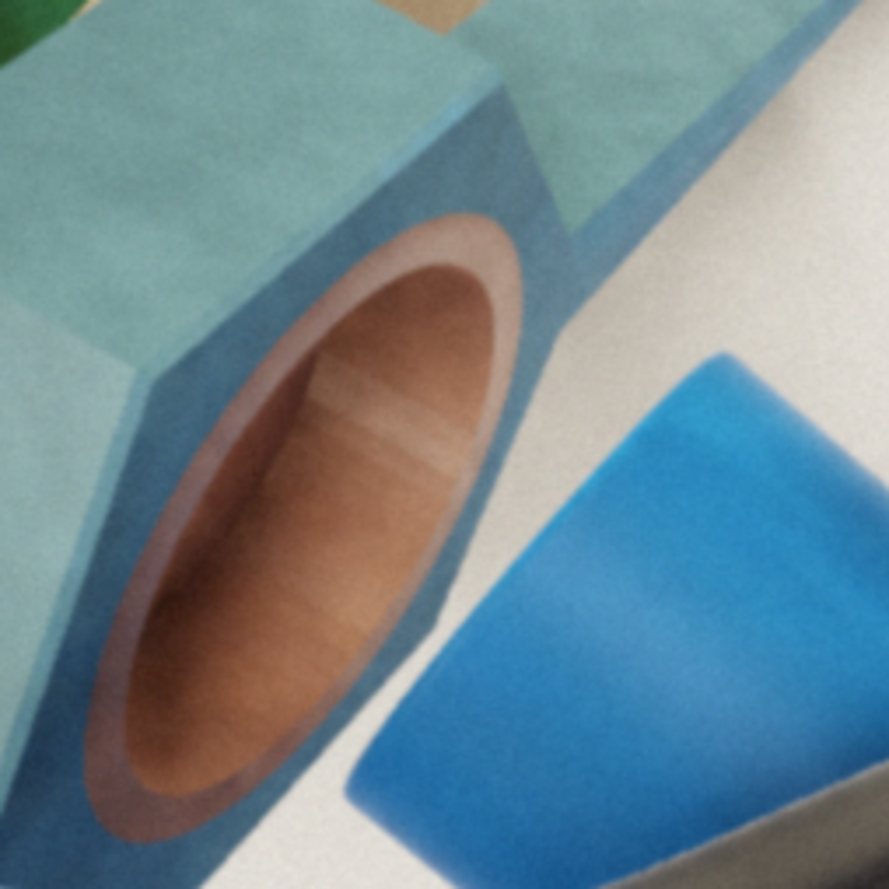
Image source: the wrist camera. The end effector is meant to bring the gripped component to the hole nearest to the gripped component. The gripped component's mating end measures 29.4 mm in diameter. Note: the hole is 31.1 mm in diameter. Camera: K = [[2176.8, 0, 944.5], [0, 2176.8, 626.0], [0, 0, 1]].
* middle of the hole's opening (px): (324, 533)
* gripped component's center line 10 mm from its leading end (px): (687, 695)
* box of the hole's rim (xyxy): [124, 264, 494, 795]
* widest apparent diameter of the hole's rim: 610 px
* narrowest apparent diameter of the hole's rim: 218 px
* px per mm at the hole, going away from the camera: 6.9
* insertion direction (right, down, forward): [-0.87, -0.49, 0.09]
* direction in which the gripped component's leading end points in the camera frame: [-0.76, -0.64, -0.09]
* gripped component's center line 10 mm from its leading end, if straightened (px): (704, 664)
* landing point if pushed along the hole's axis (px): (348, 462)
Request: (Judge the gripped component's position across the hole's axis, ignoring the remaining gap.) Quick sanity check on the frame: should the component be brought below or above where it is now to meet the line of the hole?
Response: Below
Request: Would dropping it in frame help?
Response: Yes
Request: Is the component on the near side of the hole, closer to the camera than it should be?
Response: Yes
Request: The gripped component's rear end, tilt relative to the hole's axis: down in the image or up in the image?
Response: down
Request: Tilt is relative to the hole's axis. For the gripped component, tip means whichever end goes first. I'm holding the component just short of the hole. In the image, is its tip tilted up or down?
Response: Up
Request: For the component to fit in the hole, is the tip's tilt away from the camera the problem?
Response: No
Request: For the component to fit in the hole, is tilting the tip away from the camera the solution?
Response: Yes
